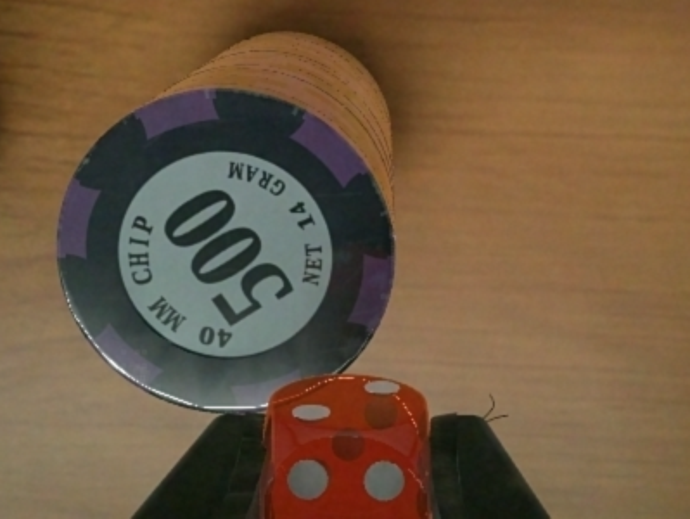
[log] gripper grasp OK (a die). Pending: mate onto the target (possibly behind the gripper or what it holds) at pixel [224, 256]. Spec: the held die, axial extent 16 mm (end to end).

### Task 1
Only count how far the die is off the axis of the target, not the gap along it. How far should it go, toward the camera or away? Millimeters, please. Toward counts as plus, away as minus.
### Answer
+13.2 mm
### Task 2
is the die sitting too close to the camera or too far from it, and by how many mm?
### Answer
too far from the camera, 13.2 mm
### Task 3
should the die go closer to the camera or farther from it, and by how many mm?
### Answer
closer to the camera, 13.2 mm
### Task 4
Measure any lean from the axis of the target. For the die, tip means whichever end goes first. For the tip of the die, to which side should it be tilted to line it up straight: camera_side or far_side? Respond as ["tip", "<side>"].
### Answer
["tip", "camera_side"]
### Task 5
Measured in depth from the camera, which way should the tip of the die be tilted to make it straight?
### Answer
Toward the camera
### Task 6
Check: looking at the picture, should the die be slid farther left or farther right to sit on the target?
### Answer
Farther left
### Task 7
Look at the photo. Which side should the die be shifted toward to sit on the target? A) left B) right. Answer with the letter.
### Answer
A
